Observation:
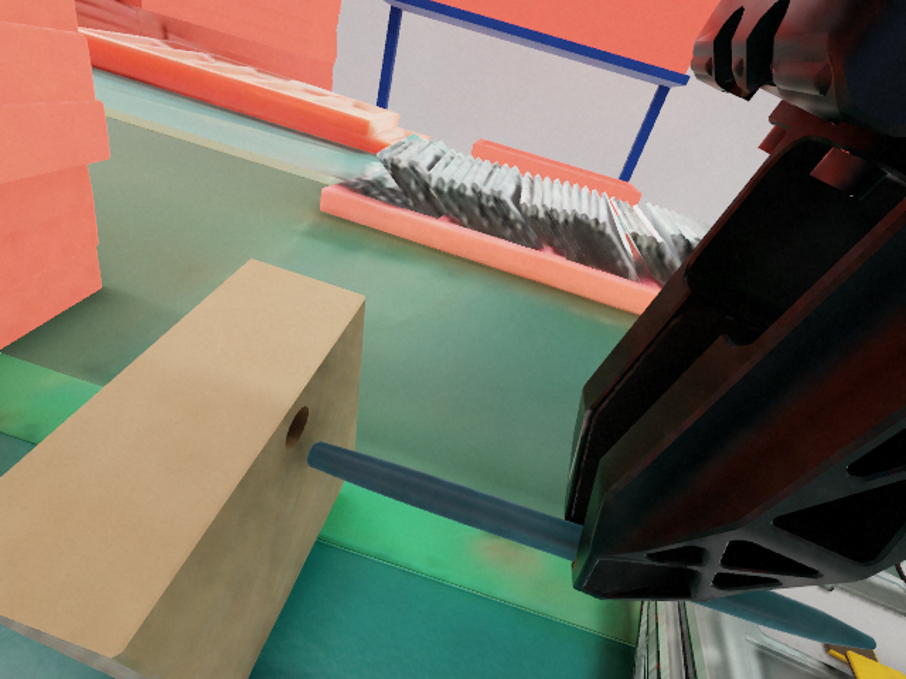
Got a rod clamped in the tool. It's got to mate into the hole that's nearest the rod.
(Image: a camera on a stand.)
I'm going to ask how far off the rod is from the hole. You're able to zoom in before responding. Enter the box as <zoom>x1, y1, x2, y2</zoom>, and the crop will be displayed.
<zoom>240, 300, 490, 550</zoom>
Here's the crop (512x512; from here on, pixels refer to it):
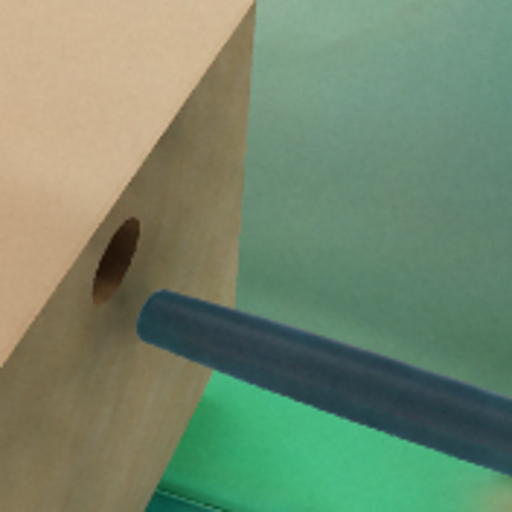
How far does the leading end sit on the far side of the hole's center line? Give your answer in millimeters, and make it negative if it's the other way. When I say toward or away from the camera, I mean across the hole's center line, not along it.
5.4
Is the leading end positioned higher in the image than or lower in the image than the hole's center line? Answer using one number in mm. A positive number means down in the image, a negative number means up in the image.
3.5
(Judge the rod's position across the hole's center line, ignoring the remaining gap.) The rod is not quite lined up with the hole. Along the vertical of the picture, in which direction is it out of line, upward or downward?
Downward
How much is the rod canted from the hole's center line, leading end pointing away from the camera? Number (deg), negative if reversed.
-2
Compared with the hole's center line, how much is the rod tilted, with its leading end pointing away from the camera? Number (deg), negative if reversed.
-2
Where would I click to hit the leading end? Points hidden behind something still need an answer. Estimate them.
(143, 311)
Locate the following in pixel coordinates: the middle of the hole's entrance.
(116, 260)
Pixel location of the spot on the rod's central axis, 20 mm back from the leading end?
(342, 378)
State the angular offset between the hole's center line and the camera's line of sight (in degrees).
72
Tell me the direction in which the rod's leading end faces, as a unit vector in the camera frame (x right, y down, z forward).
[-0.95, -0.32, 0.02]
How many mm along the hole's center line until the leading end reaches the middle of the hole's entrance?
2.7 mm
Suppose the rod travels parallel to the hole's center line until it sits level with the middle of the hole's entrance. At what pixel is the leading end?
(117, 302)
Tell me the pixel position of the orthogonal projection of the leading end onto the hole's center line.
(143, 270)
